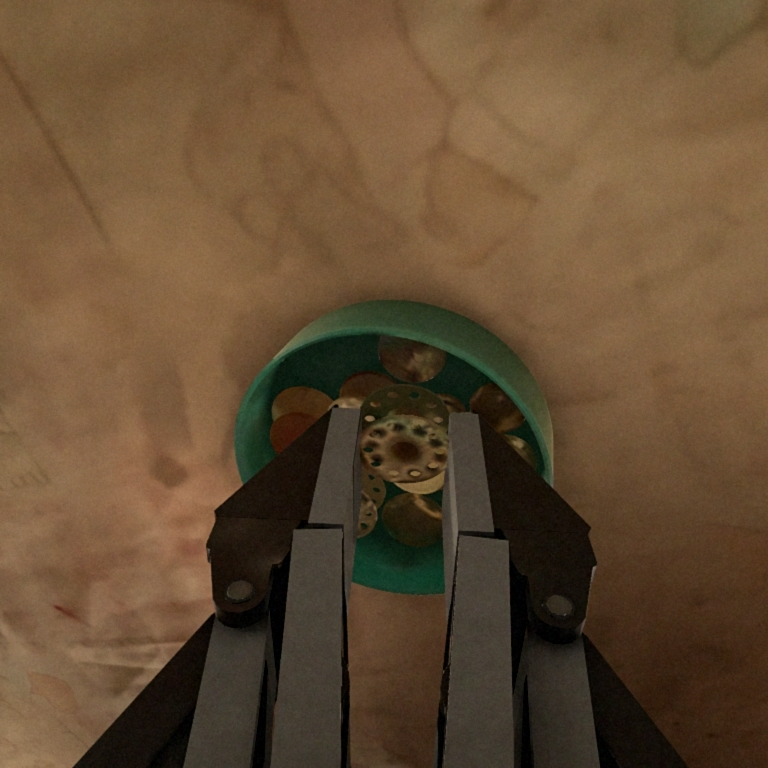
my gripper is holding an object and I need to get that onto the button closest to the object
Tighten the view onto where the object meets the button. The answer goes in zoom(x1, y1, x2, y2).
zoom(320, 260, 520, 460)
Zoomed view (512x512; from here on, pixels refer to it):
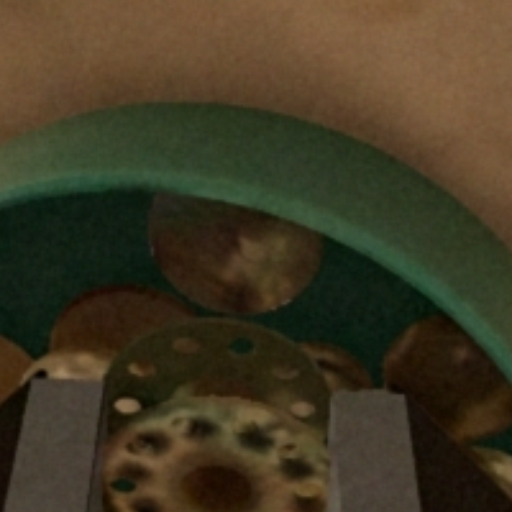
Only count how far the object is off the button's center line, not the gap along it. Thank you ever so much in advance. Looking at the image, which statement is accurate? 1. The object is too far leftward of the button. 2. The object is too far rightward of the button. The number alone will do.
2
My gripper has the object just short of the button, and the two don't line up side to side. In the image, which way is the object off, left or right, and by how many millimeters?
Right, 4.4 mm
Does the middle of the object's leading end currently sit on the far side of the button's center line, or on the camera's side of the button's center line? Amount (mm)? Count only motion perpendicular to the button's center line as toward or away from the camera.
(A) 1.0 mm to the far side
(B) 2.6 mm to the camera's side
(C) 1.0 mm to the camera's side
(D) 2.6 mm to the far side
D
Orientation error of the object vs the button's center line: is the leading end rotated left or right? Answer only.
Left
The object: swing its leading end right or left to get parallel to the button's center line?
Right
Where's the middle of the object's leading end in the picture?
(214, 404)
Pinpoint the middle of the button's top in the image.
(231, 241)
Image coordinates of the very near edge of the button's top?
(261, 166)
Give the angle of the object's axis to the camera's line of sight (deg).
42
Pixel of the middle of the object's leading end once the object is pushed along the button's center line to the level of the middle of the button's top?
(263, 278)
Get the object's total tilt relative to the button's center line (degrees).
14
